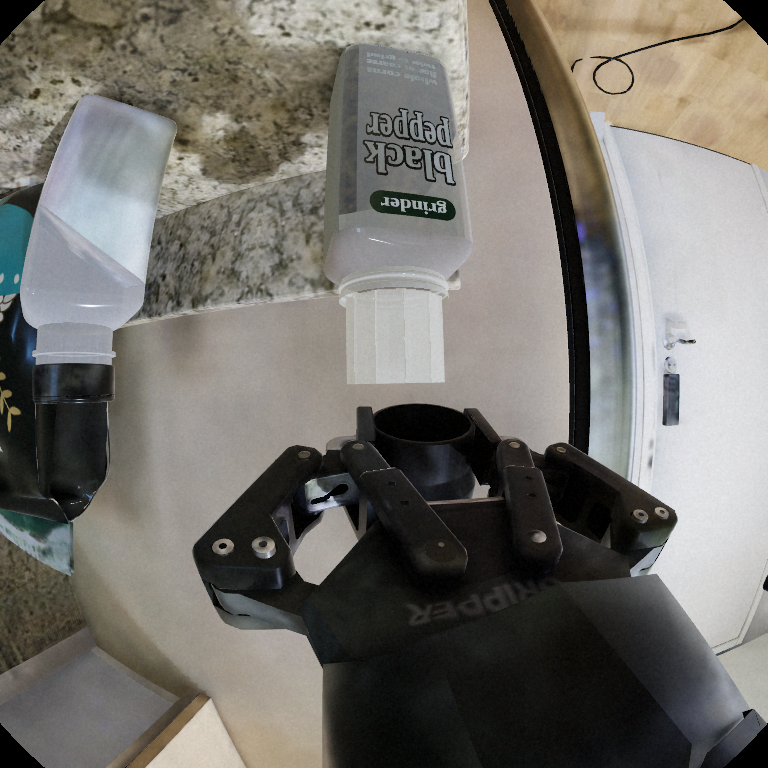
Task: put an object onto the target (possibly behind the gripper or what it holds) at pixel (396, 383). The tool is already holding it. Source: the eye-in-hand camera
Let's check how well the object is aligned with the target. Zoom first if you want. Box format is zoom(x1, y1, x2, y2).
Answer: zoom(310, 310, 530, 530)
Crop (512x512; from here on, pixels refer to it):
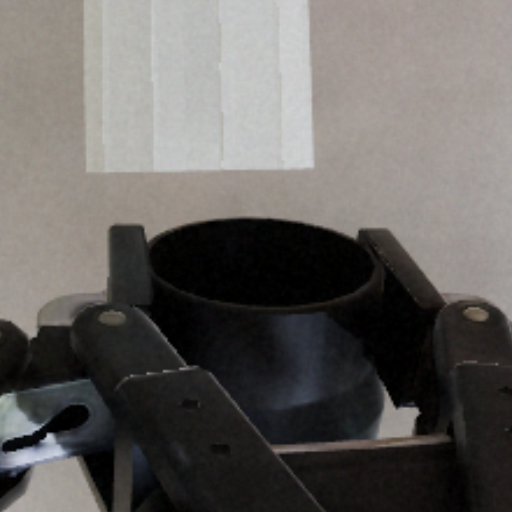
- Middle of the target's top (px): (201, 171)
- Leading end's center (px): (261, 256)
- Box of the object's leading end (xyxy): [137, 215, 385, 312]
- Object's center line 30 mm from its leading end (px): (253, 392)
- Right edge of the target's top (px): (315, 169)
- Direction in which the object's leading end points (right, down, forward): [0.01, -0.96, -0.29]
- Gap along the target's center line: 16.4 mm
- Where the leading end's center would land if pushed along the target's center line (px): (260, 170)
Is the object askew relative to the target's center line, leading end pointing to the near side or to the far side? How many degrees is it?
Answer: Near side, 17°
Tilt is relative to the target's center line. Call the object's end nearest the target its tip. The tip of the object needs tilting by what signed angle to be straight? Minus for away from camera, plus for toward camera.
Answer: -17°
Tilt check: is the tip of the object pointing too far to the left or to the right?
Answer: right
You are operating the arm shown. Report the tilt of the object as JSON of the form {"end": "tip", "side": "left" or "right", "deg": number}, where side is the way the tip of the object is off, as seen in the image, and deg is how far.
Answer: {"end": "tip", "side": "right", "deg": 3}
